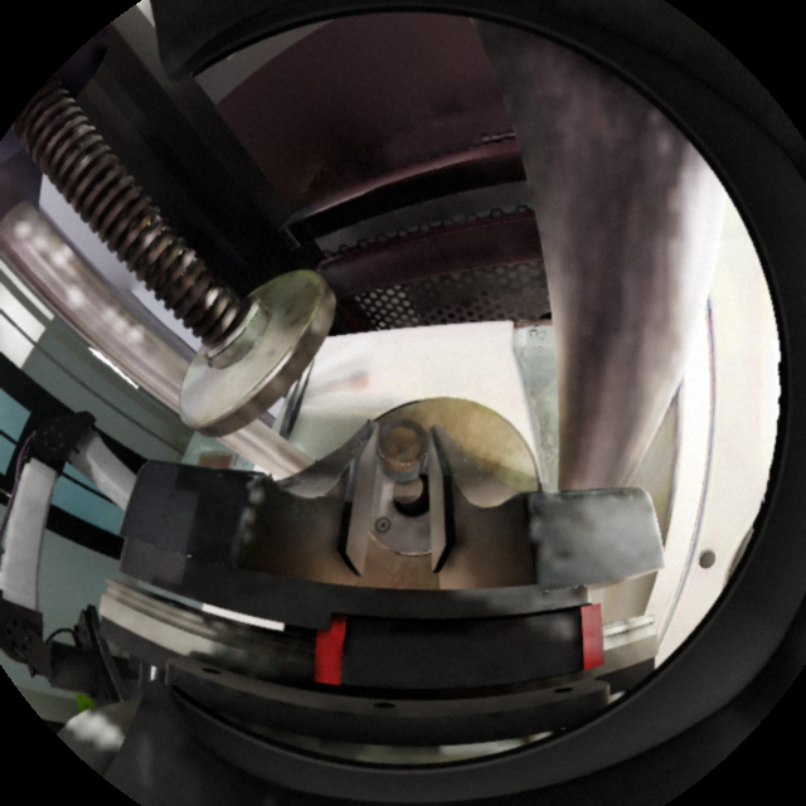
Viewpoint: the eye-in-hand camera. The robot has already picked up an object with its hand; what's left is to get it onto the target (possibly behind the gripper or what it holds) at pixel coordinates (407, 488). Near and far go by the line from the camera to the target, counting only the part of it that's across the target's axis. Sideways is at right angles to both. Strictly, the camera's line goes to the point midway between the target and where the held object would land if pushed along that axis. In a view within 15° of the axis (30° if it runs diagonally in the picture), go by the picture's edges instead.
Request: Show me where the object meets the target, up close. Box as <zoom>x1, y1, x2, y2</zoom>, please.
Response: <zoom>360, 400, 490, 530</zoom>
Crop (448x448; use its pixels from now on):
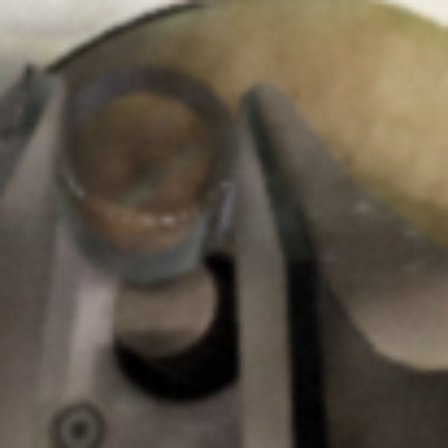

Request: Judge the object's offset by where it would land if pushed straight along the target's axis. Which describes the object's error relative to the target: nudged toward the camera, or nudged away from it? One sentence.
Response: It's nudged toward the camera.

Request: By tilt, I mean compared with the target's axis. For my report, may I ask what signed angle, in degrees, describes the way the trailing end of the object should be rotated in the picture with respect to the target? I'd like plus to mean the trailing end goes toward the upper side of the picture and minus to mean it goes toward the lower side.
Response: -18.3°

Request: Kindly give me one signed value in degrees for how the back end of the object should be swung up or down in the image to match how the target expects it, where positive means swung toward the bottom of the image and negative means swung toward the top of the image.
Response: +18.3°

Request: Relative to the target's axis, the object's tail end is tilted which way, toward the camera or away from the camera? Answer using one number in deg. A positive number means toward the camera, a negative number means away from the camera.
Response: +17.1

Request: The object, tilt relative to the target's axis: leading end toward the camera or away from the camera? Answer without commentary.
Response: Away

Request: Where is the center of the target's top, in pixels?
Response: (162, 302)

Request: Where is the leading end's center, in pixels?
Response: (142, 200)

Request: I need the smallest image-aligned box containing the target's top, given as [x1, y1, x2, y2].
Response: [109, 249, 216, 357]

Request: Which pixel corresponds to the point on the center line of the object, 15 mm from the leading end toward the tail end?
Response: (144, 148)

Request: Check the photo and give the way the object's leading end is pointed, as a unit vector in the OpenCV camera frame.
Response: [-0.02, 0.59, 0.81]

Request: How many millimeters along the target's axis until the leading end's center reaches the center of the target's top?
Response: 28 mm

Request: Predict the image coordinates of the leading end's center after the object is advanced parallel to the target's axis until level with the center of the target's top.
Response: (213, 270)

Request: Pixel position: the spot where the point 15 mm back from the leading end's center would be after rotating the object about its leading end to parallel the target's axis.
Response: (94, 154)

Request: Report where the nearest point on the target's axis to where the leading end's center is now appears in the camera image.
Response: (83, 238)
